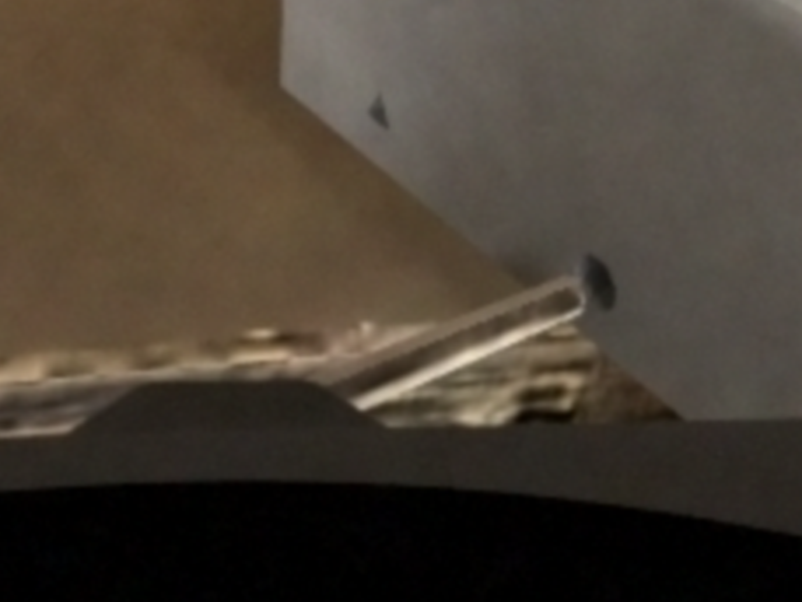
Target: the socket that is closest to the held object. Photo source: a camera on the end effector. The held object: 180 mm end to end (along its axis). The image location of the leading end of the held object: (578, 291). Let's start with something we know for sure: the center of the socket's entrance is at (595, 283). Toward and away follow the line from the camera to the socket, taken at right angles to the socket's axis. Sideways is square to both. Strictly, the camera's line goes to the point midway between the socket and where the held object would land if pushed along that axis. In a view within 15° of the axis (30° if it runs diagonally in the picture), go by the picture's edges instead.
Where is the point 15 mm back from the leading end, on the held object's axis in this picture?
(422, 357)
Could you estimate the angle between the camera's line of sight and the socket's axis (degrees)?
55 degrees
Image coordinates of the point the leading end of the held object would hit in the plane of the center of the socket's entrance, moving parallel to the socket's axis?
(592, 284)
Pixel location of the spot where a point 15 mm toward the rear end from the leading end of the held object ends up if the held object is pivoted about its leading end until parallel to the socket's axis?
(442, 373)
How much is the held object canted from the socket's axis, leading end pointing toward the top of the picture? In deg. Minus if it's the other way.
-7
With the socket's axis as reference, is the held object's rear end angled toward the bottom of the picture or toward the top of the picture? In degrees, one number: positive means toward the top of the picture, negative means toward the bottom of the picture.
7
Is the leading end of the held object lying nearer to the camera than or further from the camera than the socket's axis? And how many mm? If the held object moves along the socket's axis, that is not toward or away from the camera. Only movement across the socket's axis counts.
0 mm
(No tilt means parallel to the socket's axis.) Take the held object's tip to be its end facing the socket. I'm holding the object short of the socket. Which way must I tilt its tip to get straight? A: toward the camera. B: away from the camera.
B
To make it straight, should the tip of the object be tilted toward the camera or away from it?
The tip should be tilted 9° away from the camera.
